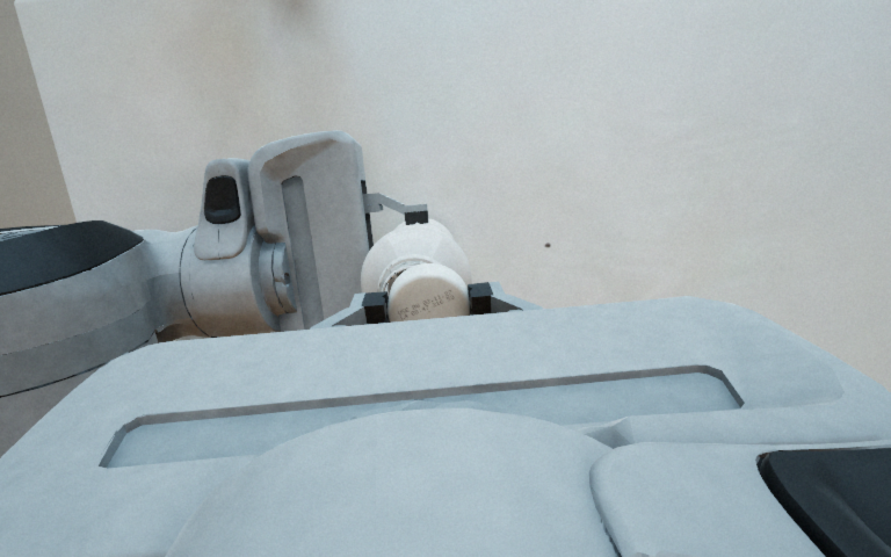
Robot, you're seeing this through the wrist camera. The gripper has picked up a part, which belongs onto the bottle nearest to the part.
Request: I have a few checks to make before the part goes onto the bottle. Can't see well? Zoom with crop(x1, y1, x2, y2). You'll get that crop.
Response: crop(350, 220, 530, 400)
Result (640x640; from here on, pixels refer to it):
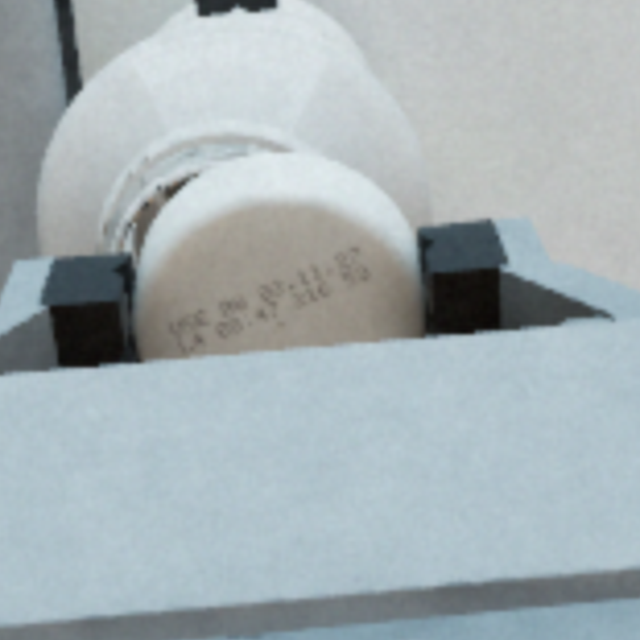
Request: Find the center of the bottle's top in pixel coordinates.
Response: (226, 278)
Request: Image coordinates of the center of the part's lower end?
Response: (280, 284)
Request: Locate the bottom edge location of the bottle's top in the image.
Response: (228, 392)
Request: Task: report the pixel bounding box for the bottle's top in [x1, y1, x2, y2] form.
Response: [107, 162, 343, 390]
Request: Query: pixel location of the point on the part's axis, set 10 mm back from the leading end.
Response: (281, 317)
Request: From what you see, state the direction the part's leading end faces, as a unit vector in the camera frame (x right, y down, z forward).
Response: [-0.05, -0.37, 0.93]
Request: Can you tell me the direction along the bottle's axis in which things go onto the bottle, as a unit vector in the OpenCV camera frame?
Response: [-0.04, -0.20, 0.98]
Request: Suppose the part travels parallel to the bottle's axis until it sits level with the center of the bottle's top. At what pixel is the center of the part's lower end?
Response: (280, 273)
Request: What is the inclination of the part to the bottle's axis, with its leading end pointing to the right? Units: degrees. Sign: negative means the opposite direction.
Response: 0
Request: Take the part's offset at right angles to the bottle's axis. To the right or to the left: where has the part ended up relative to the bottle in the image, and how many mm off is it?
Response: To the right, 7.6 mm
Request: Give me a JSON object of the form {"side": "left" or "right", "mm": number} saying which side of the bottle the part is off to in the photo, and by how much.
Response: {"side": "right", "mm": 7.6}
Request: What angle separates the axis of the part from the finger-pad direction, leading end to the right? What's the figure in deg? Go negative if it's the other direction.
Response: 0
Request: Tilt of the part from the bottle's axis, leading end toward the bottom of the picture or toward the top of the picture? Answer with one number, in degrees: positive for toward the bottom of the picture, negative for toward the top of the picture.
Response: -10
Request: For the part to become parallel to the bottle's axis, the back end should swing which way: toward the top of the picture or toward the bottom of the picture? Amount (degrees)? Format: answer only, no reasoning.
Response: Up, 10°
